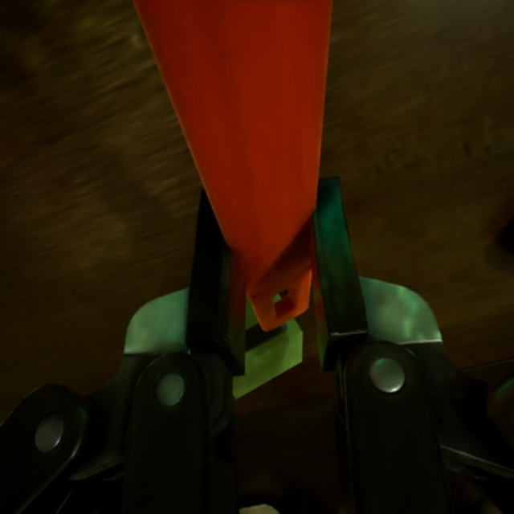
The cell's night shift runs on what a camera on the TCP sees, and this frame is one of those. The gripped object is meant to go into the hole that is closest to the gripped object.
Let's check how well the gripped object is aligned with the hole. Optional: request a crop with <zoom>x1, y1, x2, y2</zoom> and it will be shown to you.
<zoom>160, 200, 380, 420</zoom>
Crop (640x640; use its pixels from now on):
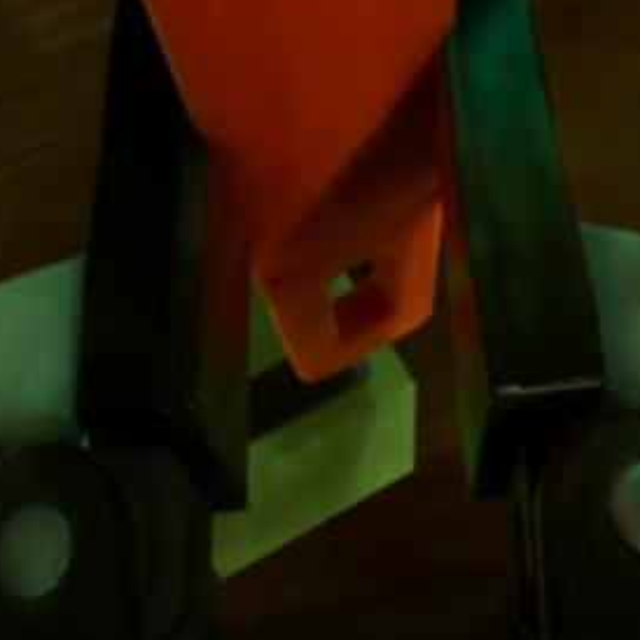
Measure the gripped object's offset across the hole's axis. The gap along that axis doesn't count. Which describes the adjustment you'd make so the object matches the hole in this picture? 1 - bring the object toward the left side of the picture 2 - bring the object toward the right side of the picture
1
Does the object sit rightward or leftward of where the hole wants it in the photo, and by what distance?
Rightward, 12 mm
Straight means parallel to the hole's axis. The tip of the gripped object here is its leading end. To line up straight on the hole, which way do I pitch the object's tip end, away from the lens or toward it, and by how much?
Toward the lens, 8°
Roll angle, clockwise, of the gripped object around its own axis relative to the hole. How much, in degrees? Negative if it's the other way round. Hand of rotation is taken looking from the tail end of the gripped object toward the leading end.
1
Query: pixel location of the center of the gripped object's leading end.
[360, 337]
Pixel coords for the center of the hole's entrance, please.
[284, 392]
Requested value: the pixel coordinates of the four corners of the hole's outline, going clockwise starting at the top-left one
[207, 405], [335, 336], [361, 378], [231, 451]
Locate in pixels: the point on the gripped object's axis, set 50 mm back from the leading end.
[339, 210]
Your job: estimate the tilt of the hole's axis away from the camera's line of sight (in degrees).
20°
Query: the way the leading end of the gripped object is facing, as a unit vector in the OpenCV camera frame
[0.11, 0.39, 0.92]
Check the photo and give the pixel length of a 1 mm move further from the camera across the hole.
6.2
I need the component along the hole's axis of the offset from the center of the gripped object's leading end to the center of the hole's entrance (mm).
19 mm
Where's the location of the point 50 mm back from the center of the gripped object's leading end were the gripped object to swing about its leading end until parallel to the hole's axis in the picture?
[342, 139]
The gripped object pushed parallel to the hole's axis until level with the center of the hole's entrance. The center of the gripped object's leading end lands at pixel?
[365, 384]
